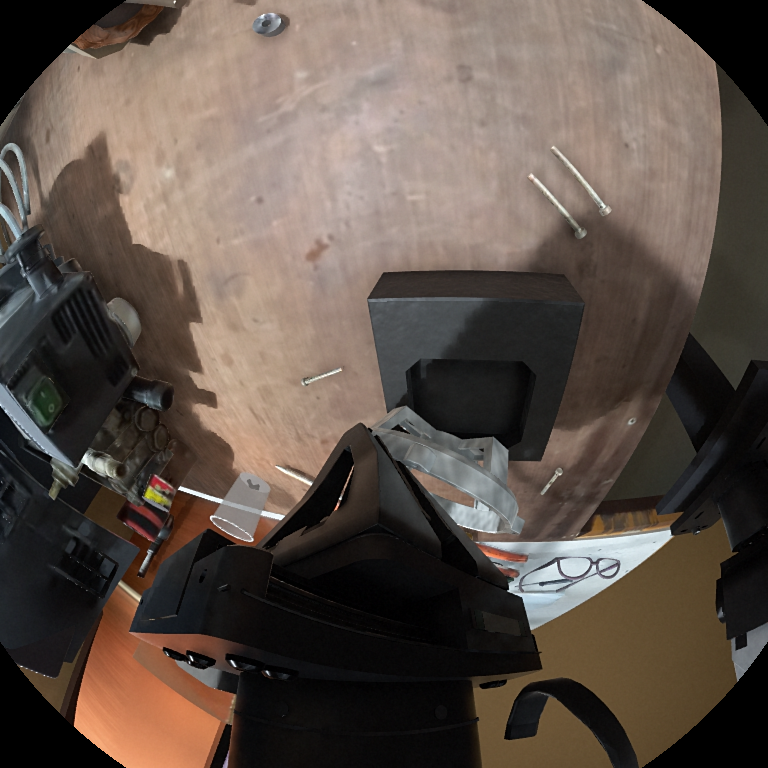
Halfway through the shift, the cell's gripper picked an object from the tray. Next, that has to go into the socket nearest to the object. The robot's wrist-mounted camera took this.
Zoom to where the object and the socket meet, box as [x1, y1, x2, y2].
[290, 240, 620, 570]
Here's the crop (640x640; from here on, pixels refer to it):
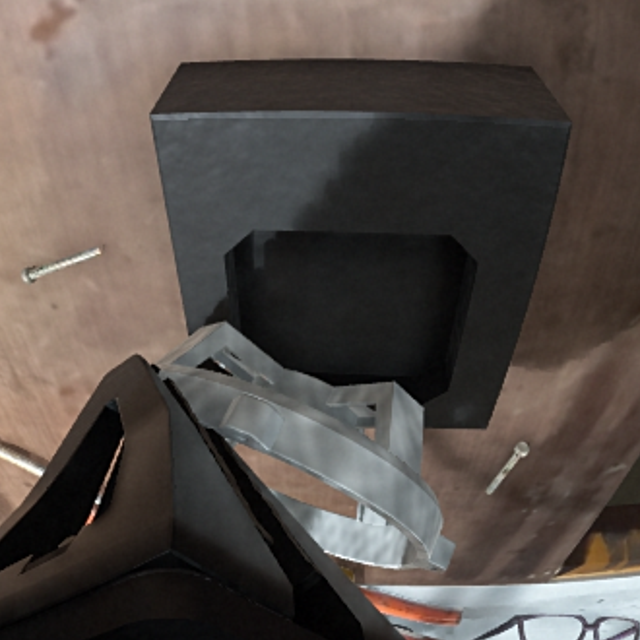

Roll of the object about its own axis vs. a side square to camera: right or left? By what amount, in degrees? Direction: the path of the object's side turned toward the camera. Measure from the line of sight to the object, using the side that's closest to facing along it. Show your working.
Across its leading end, its midline runs from (213, 364) to (413, 440)
Square to the camera, that would run from (211, 355) to (408, 446)
So it's rolled about 11° left
Answer: Left, 11°

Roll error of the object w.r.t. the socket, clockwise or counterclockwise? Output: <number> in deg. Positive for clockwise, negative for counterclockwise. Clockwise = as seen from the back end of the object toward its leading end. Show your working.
Across its leading end, its midline runs from (213, 364) to (413, 440)
Matched to the socket, that would run from (213, 365) to (413, 438)
So it's rolled about 2° clockwise
Answer: 2

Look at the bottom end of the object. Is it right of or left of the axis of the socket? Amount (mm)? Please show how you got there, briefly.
Leading end at (309, 401), socket at (347, 329)
Gap along the axis ≈ 24.6 mm
Pushed straight in, it lands at (315, 336)
Its miss has a component of 31.9 px left
Scale that way ≈ 3.42 px/mm
Offset = 31.9 / 3.42 = 9.3 mm
Answer: Left, 9.3 mm

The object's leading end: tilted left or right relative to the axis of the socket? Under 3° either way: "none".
Right

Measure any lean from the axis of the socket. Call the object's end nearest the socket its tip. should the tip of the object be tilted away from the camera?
yes
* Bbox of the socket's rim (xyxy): [220, 229, 483, 407]
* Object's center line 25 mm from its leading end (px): (269, 484)
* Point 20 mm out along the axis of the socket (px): (346, 381)
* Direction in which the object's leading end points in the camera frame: [0.48, -0.77, 0.43]
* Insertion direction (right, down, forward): [0.21, -0.64, 0.74]
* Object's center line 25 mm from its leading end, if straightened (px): (301, 481)
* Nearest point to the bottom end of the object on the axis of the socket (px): (345, 395)
